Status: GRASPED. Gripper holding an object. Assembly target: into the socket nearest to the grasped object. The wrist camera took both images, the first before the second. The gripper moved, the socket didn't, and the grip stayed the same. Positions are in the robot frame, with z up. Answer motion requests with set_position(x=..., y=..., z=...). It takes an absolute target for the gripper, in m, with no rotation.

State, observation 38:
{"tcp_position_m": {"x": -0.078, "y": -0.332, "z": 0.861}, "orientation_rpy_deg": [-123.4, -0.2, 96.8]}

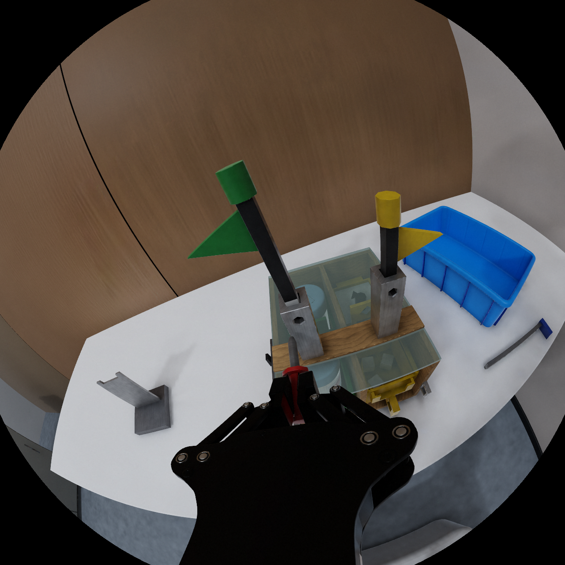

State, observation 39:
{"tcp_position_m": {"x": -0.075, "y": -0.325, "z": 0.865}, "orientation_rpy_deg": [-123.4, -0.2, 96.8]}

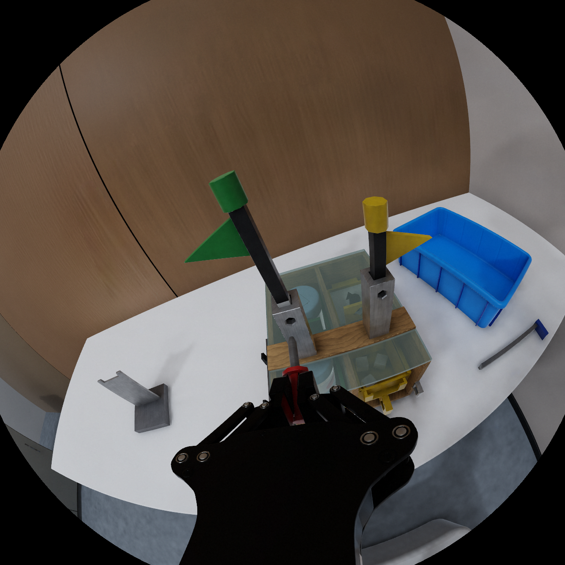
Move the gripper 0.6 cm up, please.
set_position(x=-0.075, y=-0.325, z=0.871)
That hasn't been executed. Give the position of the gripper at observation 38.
{"x": -0.078, "y": -0.332, "z": 0.861}
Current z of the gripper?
0.865
